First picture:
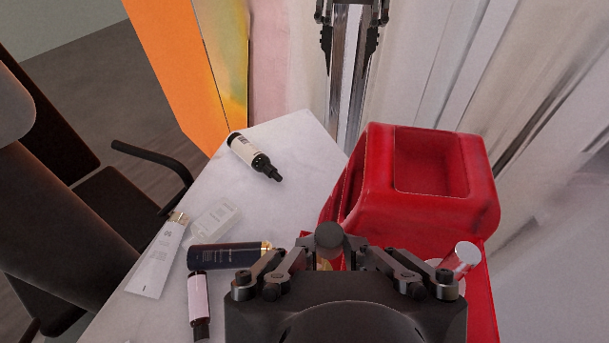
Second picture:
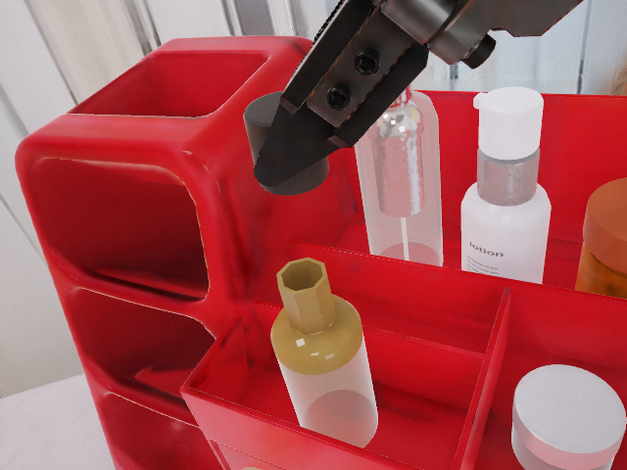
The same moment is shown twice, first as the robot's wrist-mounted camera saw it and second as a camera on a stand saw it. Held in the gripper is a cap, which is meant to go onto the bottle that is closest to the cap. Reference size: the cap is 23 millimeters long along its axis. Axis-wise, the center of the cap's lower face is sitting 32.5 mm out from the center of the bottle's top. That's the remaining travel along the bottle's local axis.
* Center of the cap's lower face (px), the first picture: (328, 246)
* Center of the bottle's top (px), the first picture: (315, 261)
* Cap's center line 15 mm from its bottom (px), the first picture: (329, 238)
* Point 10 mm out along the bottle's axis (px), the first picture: (315, 256)
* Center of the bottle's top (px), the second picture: (301, 275)
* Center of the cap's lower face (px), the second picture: (293, 175)
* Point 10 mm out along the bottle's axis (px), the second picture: (295, 252)
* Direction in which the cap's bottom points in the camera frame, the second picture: [0.12, 0.76, 0.64]
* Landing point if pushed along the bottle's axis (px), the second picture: (312, 255)
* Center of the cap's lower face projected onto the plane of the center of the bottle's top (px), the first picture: (327, 262)
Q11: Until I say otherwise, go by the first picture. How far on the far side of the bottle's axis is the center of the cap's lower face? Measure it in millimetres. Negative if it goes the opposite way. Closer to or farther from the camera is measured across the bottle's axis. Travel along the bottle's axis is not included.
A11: -1
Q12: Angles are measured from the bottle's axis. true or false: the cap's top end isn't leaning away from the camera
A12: true
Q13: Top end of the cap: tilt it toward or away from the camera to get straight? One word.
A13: away
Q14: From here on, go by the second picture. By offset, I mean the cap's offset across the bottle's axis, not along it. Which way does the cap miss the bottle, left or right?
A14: right
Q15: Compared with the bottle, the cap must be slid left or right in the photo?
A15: Left
